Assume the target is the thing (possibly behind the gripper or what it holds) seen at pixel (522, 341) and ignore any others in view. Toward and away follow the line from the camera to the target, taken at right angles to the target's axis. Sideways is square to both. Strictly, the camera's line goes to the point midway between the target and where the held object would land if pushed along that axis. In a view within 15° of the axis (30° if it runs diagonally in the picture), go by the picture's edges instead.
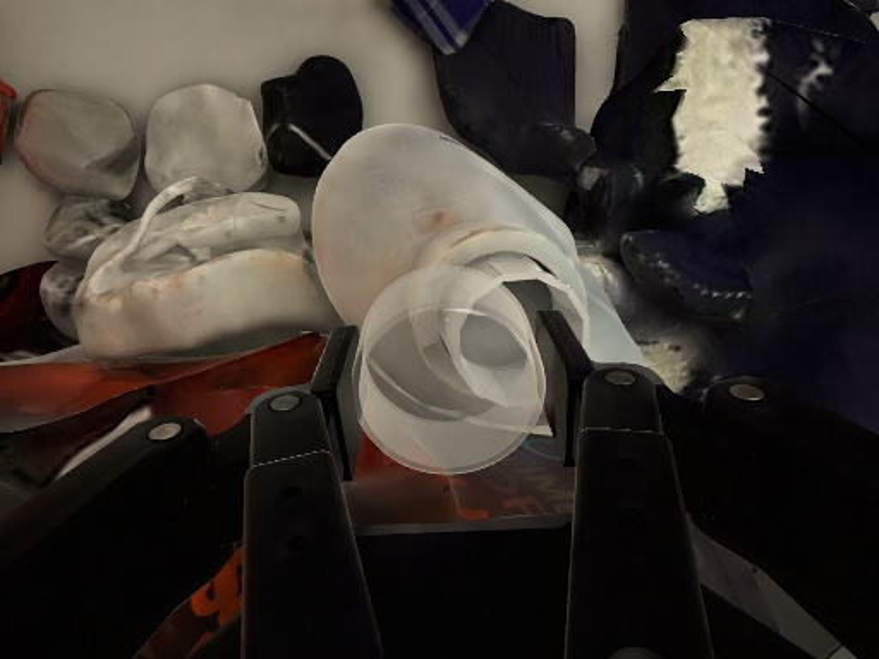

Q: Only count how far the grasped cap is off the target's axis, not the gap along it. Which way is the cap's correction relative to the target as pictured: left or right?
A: Right

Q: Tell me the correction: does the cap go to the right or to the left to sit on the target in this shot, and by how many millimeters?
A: To the right, 18.8 millimeters

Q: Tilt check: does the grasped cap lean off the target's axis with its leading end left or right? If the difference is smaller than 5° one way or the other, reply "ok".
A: Right

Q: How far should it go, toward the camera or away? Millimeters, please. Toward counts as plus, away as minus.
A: -11.6 mm

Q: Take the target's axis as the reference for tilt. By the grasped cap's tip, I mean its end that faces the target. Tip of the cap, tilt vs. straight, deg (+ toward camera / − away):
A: 2°

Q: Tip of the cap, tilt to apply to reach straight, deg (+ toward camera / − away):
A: -2°

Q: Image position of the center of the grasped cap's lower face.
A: (446, 349)

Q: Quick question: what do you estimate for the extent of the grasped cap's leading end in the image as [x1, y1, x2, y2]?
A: [360, 265, 531, 424]

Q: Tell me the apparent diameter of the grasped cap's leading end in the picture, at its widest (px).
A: 172 px

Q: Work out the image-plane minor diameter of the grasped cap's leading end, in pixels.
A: 158 px

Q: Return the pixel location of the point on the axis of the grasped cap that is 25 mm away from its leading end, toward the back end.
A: (449, 393)

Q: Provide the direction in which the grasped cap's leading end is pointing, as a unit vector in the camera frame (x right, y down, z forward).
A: [-0.02, -0.37, 0.93]

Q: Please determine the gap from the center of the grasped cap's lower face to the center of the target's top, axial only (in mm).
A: 5.4 mm

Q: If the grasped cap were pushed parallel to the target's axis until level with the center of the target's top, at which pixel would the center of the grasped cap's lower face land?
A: (444, 343)

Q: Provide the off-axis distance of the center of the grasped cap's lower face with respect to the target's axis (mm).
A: 22.1 mm
